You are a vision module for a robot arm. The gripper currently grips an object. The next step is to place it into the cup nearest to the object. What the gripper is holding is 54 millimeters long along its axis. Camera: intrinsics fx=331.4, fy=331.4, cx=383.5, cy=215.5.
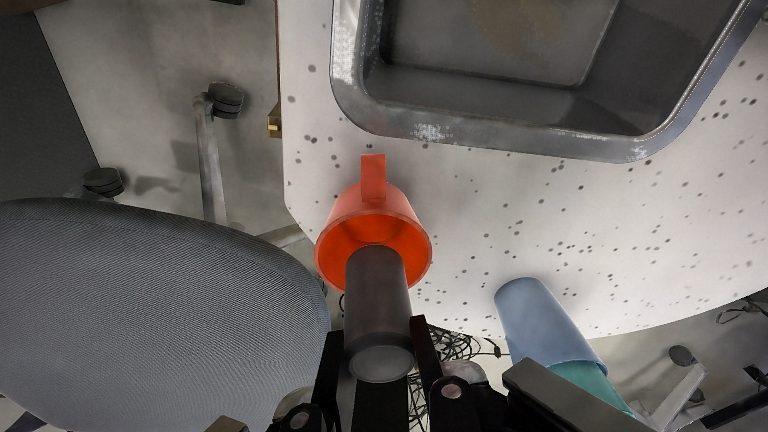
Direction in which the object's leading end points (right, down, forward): [-0.07, -0.56, 0.83]
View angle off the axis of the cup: 42 degrees
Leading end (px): (374, 262)
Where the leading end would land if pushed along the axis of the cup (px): (374, 259)
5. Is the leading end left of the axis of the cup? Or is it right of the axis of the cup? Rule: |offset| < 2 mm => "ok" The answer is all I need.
ok
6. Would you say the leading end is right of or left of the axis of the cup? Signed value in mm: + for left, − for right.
-0.3
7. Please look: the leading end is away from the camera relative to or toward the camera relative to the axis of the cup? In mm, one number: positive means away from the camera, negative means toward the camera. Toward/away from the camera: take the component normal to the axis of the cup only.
0.1
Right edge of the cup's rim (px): (428, 257)
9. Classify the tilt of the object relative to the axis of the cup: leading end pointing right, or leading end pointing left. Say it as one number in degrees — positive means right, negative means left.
-1
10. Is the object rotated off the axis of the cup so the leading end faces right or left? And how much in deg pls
Left, 1 degree
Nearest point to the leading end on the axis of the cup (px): (373, 261)
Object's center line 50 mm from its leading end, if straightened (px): (378, 356)
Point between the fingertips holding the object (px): (380, 339)
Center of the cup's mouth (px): (373, 259)
